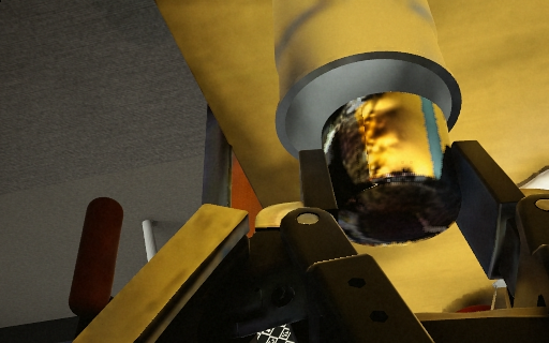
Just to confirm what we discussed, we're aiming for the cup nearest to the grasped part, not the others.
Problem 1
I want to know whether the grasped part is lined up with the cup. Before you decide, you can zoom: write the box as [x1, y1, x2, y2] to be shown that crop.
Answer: [190, 0, 490, 300]
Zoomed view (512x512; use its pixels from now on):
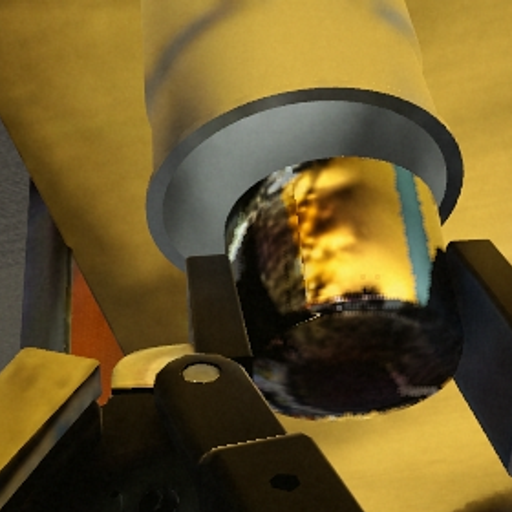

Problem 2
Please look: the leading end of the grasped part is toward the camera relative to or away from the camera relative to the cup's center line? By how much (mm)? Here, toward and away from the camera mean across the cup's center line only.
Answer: Toward, 0.4 mm

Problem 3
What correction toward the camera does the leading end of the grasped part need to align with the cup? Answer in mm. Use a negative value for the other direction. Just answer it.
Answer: -0.4

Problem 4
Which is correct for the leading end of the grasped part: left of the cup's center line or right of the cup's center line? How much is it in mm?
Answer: Right, 3.8 mm

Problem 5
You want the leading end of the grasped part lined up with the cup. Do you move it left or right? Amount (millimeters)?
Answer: Left, 3.8 mm

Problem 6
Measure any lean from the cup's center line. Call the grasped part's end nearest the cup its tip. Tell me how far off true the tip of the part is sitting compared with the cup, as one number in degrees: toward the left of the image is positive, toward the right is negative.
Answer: -3°

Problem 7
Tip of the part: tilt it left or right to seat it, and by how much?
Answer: Left by 3°
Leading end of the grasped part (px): [328, 225]
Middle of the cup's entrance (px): [302, 200]
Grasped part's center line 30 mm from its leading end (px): [347, 369]
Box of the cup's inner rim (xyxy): [161, 96, 443, 283]
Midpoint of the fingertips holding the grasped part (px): [336, 300]
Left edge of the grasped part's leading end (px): [225, 241]
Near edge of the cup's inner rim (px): [281, 101]
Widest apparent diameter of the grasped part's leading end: 214 px
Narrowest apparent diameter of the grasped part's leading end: 132 px
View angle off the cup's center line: 50°
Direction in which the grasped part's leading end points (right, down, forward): [0.00, -0.81, 0.58]
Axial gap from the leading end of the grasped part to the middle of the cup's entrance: 7.2 mm
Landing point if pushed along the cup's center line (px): [322, 194]
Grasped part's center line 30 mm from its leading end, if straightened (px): [357, 369]
